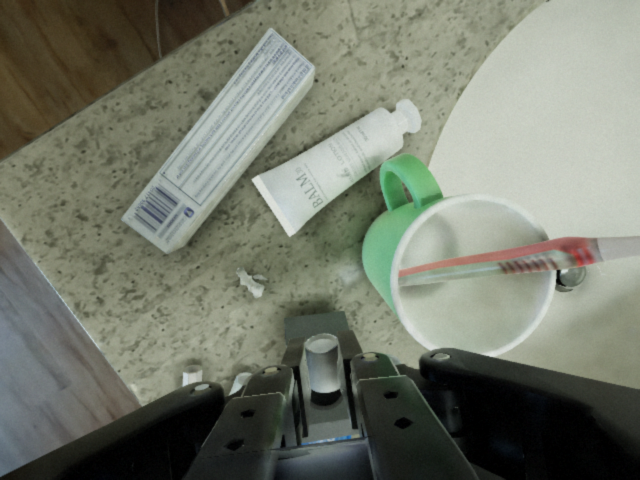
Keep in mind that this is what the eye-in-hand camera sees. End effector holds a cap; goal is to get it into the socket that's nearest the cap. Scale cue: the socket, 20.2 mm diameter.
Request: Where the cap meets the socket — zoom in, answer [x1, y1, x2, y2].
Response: [230, 240, 470, 480]
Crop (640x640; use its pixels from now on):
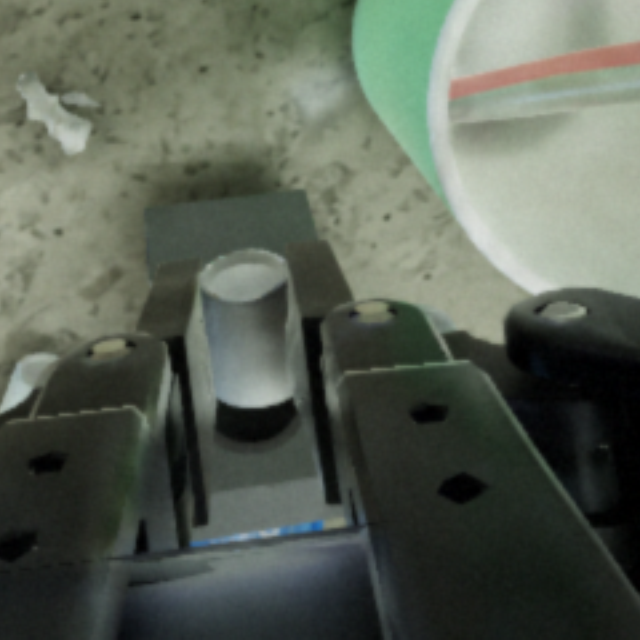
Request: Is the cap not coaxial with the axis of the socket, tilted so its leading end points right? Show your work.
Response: Leading end at x=259, y=371
10 mm back along its center line: x=251, y=316
If it were straight, that would be at x=260, y=339
The difference has a component of 10.2 px left
At about 6.48 px/mm, that's 10.2 / 6.48 = 1.6 mm
Its tail end leans asin(1.6 / 10) = 9° that way, so its leading end points right
Final answer: yes
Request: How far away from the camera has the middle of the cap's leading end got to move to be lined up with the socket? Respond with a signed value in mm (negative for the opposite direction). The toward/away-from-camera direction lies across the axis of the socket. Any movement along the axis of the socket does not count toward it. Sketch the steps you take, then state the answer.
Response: Leading end at x=259, y=371, socket at x=249, y=389
Gap along the axis ≈ 33.2 mm
Pushed straight in, it lands at x=256, y=458
Its miss has a component of 69.2 px toward the camera
Scale that way ≈ 5.42 px/mm
Offset = 69.2 / 5.42 = 12.8 mm
Final answer: 12.8
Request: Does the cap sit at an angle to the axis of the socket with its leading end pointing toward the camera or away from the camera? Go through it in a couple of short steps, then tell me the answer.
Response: If it were straight, the cap would be seen about 26° from end-on
It's seen about 52° from end-on
Its tail end leans 52 - 26 = 26° away from the camera, so its leading end points toward the camera
Final answer: toward
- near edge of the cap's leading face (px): x=254, y=412
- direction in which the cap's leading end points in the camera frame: [0.14, 0.97, 0.22]
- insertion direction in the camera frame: [0.00, 0.78, 0.62]
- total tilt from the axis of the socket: 27°
